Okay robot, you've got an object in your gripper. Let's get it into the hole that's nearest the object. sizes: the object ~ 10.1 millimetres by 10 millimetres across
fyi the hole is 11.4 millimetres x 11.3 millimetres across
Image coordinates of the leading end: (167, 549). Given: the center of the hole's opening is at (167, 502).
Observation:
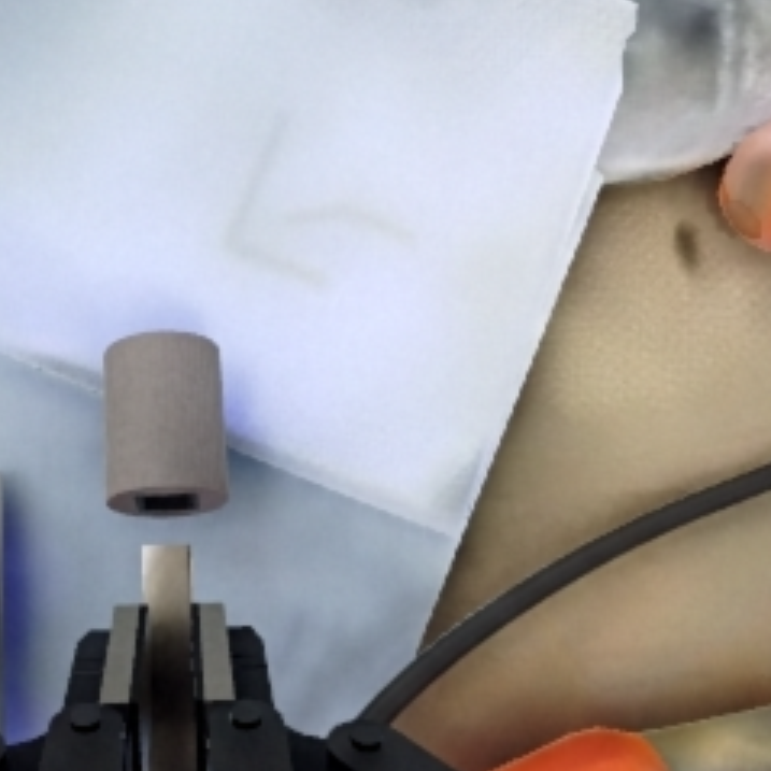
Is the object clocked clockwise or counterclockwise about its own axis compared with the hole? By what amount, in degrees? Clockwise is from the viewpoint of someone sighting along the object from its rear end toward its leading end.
Can't tell exactly from this view: probably between 15.0 degrees clockwise and 18.0 degrees counterclockwise. I'd look again from closer, or from another side.
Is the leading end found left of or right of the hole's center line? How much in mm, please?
0 mm
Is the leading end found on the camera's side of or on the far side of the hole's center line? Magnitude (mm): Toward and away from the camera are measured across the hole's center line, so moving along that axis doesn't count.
Unclear from this view: probably between 10 mm to the camera's side and 2 mm to the far side. I'd look again from closer, or from another side.
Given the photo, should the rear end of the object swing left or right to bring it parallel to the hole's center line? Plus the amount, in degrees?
right, 0.1 degrees
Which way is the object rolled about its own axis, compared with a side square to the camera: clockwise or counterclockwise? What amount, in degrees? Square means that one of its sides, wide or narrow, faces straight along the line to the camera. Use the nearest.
Can't tell exactly from this view: somewhere between 8.0 degrees clockwise and 25.0 degrees counterclockwise. A closer look or another angle would help.
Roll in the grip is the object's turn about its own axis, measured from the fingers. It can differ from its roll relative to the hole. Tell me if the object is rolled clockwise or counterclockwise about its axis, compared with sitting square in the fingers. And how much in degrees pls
Can't tell exactly from this view: somewhere between 15.0 degrees clockwise and 17.0 degrees counterclockwise. A closer look or another angle would help.
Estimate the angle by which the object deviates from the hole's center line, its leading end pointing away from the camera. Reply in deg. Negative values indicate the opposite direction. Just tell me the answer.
-0.7
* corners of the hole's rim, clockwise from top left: (139, 497), (191, 494), (193, 508), (143, 510)
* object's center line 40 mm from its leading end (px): (174, 747)
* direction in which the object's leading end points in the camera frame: [-0.03, -0.93, 0.36]
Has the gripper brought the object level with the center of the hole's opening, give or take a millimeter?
no
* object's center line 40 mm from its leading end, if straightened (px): (174, 747)
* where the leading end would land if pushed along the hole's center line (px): (165, 499)
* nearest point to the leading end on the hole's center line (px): (169, 551)
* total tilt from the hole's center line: 0.7 degrees
